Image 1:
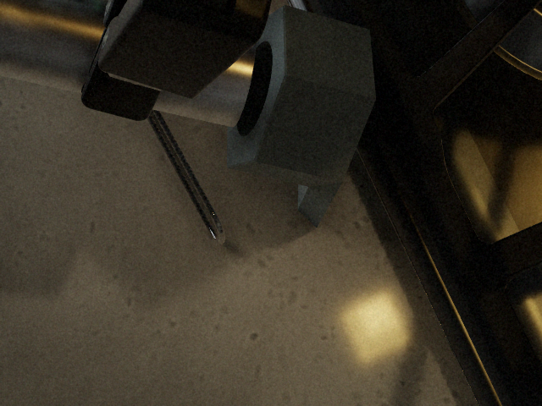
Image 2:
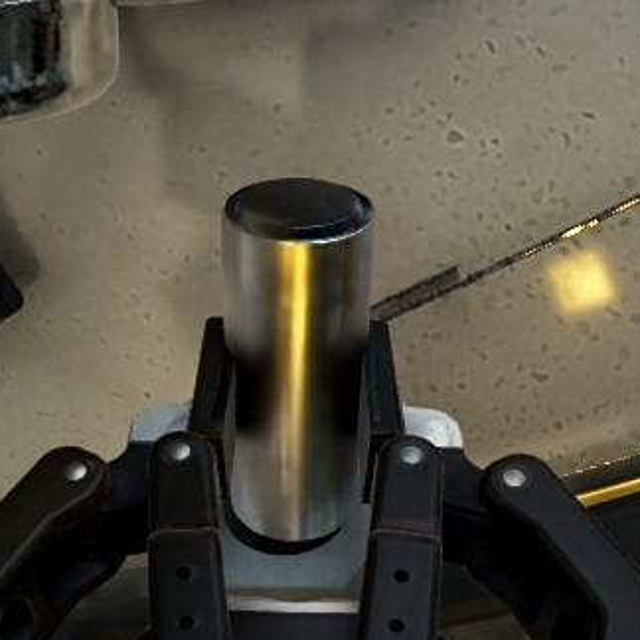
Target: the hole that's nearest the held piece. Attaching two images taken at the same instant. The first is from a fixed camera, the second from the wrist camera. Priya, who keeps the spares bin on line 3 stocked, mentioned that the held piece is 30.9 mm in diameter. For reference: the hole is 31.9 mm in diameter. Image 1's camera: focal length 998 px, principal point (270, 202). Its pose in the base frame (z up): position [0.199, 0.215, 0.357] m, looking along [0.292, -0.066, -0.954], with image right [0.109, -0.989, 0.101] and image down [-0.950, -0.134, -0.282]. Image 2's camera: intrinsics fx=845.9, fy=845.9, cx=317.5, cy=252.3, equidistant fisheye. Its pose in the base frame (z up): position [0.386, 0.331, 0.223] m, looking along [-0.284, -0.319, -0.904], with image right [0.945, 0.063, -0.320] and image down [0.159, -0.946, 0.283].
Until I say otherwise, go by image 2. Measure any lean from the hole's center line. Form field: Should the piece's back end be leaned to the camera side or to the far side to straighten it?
The back end should be leaned 5° to the camera side.

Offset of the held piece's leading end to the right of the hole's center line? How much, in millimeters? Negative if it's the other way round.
2.1

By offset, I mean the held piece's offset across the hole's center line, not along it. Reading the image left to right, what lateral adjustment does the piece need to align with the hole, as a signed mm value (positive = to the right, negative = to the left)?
-2.1 mm

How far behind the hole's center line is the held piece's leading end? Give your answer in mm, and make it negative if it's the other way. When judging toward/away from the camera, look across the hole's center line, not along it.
-0.3

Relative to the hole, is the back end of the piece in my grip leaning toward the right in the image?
Yes

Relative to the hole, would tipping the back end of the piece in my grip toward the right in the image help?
No
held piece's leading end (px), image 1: (243, 80)
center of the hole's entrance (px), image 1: (253, 88)
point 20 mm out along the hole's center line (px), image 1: (195, 73)
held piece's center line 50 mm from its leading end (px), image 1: (90, 45)
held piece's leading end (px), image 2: (293, 496)
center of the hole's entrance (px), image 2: (285, 505)
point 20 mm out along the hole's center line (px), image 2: (281, 451)
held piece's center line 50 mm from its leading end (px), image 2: (296, 329)
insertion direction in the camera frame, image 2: [0.03, 0.83, 0.55]
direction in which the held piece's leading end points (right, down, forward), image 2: [-0.03, 0.88, 0.47]
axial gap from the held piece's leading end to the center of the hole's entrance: 3.8 mm
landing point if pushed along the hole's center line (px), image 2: (293, 505)
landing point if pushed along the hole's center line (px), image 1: (254, 83)

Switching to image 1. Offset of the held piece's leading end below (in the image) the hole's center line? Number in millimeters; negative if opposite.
-1.6

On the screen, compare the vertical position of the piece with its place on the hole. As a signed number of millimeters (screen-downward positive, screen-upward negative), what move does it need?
+1.6 mm
